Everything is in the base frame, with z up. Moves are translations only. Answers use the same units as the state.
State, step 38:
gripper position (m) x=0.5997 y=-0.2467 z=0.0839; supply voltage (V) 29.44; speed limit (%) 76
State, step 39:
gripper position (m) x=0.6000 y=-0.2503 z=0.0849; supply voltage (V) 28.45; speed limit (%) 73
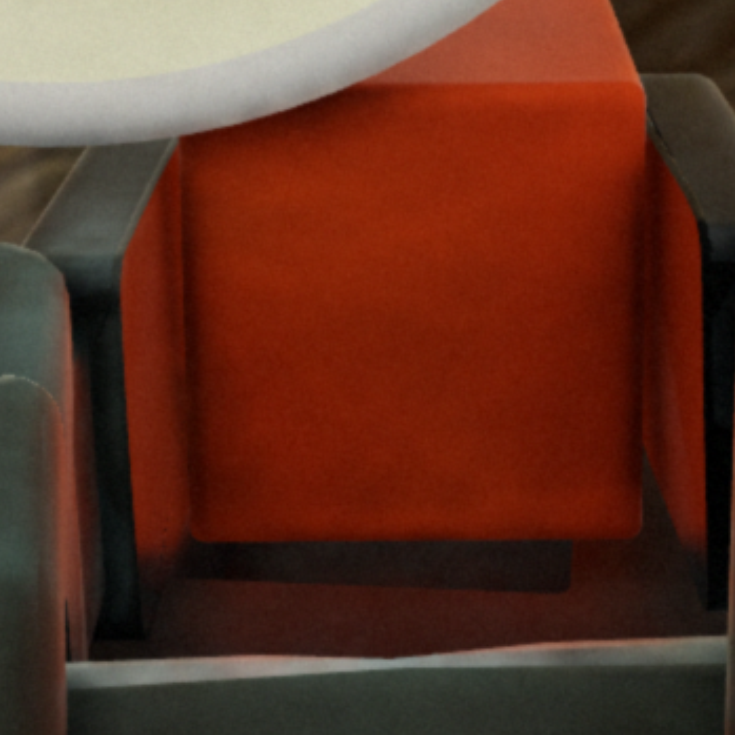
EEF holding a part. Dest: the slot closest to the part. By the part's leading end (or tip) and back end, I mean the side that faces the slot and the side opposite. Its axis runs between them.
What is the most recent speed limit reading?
73%
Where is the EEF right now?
x=0.6000 y=-0.2503 z=0.0849
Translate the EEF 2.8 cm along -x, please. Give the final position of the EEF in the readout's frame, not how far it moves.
x=0.5720 y=-0.2503 z=0.0849
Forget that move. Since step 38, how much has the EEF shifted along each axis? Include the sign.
x=0.0003 y=-0.0036 z=0.0010
